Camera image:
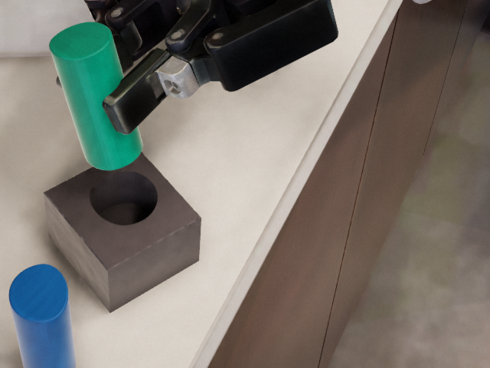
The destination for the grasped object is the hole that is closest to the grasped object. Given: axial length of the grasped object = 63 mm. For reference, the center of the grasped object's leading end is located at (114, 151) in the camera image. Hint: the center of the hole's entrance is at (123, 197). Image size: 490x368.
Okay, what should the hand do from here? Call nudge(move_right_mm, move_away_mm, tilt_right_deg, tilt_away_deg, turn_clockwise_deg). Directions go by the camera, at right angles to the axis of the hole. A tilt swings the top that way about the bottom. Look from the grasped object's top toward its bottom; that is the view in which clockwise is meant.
nudge(3.7, -1.1, 12, -11, 0)
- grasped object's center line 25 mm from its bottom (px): (101, 109)
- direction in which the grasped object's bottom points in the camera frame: [0.16, 0.74, 0.66]
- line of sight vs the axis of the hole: 38°
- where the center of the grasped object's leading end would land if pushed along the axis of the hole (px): (116, 195)
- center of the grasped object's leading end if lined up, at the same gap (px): (122, 153)
